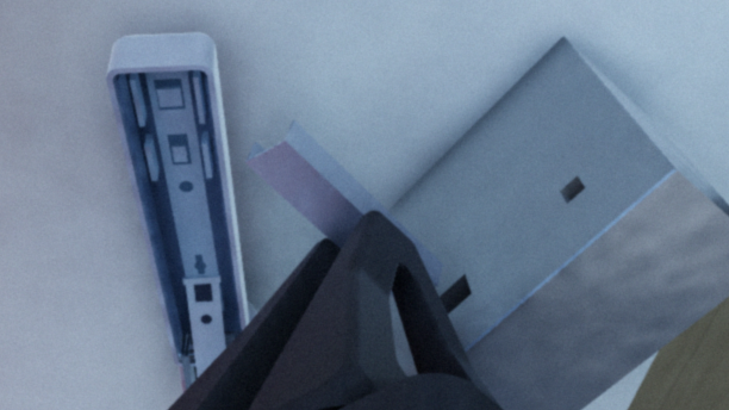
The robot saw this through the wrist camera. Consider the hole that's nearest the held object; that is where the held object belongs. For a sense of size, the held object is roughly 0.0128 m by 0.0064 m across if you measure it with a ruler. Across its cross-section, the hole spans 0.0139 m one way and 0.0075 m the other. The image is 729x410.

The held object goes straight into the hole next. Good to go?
No. Tilt the held object's tail end 8° down in the image and 2° away from the camera, pivoting on its leading end. Roll it 24° counterclockwise, as seen from its tail end. Then guide it straight in.

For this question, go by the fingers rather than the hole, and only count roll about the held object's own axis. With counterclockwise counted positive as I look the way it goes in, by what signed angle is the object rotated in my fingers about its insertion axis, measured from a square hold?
-13°

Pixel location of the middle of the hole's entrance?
(447, 301)

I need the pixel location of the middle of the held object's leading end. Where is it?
(419, 282)

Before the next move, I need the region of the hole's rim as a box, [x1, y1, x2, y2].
[425, 273, 471, 329]

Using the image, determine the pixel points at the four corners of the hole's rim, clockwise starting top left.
(425, 309), (464, 273), (471, 293), (430, 329)

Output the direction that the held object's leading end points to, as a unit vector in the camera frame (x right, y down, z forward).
[0.65, 0.63, 0.42]

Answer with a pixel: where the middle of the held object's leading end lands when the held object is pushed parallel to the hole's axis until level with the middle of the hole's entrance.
(448, 301)

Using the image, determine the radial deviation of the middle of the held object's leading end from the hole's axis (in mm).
0.2 mm
